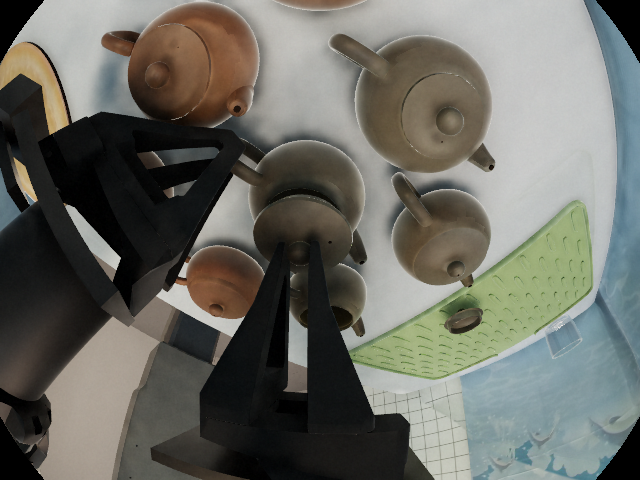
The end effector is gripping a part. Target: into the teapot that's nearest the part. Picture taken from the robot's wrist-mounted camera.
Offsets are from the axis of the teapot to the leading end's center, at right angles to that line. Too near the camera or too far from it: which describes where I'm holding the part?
Too near the camera.
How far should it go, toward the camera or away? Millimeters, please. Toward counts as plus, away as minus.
-3.9 mm
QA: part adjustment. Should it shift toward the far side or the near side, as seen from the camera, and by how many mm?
Far side, 3.9 mm
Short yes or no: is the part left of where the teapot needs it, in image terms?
No
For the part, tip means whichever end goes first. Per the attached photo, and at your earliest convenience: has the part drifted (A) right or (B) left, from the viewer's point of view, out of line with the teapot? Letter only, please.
A
